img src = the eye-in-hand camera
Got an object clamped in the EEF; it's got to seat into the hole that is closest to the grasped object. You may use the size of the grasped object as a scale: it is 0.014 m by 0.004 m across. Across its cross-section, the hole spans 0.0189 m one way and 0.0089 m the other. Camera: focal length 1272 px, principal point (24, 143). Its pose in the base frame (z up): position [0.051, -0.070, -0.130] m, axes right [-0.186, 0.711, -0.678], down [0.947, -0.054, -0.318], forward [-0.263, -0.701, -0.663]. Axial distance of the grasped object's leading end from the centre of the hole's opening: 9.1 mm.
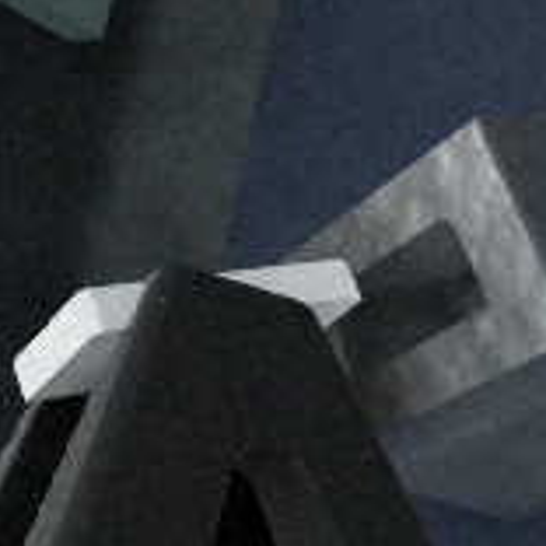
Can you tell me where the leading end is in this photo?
(312, 310)

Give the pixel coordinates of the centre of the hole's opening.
(400, 300)

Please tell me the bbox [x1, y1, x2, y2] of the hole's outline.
[323, 213, 489, 380]

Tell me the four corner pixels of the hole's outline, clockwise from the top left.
(323, 296), (448, 213), (489, 305), (355, 380)

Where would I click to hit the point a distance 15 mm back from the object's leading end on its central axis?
(179, 329)

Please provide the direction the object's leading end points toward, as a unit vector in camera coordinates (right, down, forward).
[0.87, -0.04, 0.50]

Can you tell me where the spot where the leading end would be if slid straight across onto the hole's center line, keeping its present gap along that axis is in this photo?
(326, 309)

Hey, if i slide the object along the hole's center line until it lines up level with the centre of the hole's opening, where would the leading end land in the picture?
(386, 301)

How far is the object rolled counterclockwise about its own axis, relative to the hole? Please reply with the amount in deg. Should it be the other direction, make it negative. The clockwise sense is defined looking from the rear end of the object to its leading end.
4

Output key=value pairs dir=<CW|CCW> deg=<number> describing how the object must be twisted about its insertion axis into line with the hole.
dir=CW deg=4

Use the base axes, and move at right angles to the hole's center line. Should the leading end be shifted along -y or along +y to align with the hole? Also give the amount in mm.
1.7 mm +y

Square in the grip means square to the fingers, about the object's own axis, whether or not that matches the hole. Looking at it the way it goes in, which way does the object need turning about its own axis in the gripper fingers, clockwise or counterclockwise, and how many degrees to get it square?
5° clockwise

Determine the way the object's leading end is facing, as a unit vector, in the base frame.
[-0.33, 0.27, -0.90]

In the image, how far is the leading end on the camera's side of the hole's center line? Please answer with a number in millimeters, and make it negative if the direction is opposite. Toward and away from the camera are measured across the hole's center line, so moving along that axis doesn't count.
-1.8

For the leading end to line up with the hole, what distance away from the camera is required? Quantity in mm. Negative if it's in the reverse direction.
-1.8

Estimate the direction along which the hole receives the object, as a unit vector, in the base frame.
[-0.32, 0.29, -0.90]
